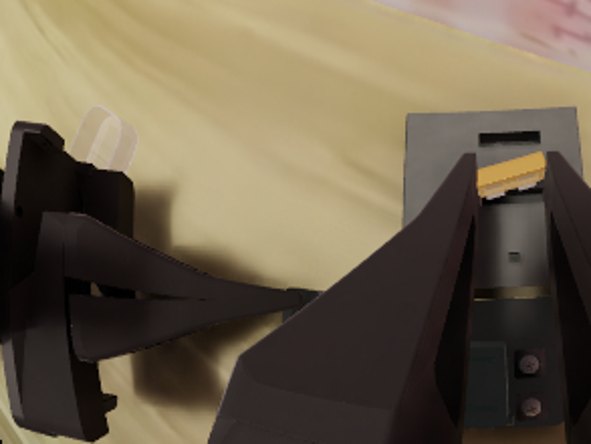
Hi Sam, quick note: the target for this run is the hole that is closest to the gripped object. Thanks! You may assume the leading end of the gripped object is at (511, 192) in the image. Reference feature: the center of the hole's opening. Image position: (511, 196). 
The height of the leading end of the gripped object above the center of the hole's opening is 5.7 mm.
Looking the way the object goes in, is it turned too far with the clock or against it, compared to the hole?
Against it
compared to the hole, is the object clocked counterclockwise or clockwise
counterclockwise
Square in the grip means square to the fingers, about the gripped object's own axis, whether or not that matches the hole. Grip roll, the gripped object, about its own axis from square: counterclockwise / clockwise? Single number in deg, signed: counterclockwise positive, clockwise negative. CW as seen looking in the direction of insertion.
16
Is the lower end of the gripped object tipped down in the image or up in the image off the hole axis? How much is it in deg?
9 degrees down
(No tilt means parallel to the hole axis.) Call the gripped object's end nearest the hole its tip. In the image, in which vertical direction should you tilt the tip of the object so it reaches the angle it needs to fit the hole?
Up
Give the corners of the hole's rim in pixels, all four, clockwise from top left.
(479, 190), (543, 187), (544, 202), (479, 205)
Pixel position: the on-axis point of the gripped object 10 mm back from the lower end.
(510, 180)
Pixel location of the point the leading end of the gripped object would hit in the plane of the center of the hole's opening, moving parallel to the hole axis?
(511, 195)
